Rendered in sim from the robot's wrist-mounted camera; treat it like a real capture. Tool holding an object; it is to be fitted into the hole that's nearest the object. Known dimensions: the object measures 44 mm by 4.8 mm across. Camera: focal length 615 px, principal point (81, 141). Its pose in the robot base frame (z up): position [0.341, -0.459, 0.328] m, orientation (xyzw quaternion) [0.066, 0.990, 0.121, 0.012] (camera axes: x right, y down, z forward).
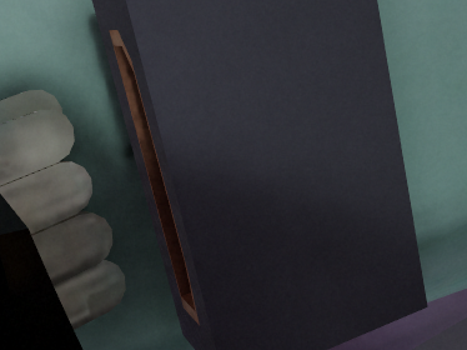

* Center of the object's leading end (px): (94, 192)
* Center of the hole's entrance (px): (156, 182)
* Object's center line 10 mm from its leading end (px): (47, 212)
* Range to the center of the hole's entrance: 10.4 cm
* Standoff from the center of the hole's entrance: 8 mm
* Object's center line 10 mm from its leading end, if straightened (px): (44, 210)
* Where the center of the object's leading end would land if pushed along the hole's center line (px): (133, 178)
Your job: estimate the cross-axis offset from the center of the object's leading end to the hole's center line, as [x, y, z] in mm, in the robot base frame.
[-3.2, -3.6, 14.8]
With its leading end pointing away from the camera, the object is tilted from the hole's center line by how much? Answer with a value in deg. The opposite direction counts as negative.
11
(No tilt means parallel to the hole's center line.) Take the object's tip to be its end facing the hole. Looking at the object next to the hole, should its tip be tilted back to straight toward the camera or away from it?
Its tip should be tilted back toward the camera.
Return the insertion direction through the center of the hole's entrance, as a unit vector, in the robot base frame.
[-0.96, -0.14, -0.24]
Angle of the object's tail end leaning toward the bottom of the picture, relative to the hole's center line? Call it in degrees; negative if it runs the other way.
4
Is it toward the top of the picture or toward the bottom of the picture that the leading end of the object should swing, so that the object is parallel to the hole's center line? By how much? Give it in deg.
4° down
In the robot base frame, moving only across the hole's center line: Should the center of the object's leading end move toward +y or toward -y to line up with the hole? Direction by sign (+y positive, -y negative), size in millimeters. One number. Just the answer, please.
-4
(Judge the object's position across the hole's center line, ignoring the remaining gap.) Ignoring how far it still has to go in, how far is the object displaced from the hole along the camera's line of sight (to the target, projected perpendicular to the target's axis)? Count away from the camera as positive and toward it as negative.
+15 mm
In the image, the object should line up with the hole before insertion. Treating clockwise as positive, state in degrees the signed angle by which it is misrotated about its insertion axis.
-7°
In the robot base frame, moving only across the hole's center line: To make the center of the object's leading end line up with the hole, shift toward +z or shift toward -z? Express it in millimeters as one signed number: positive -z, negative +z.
-15
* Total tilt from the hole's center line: 12°
